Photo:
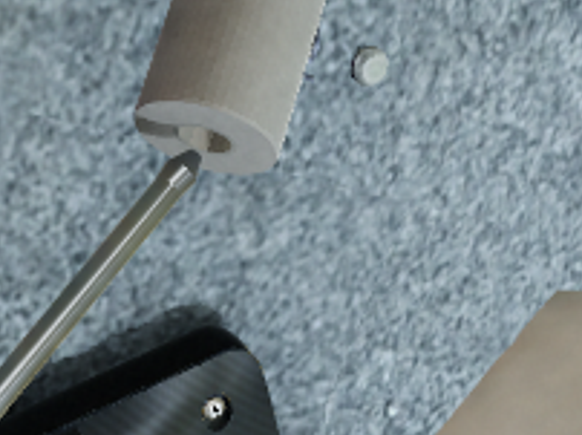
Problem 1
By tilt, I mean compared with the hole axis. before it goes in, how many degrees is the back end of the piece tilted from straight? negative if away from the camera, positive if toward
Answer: +2°
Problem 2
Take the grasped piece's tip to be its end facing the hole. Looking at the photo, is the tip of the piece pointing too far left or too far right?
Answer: It's pointing too far right.
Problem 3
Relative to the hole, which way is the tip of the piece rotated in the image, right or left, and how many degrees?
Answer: Right, 19 degrees
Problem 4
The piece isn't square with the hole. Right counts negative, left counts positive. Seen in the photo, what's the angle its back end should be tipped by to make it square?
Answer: -19°
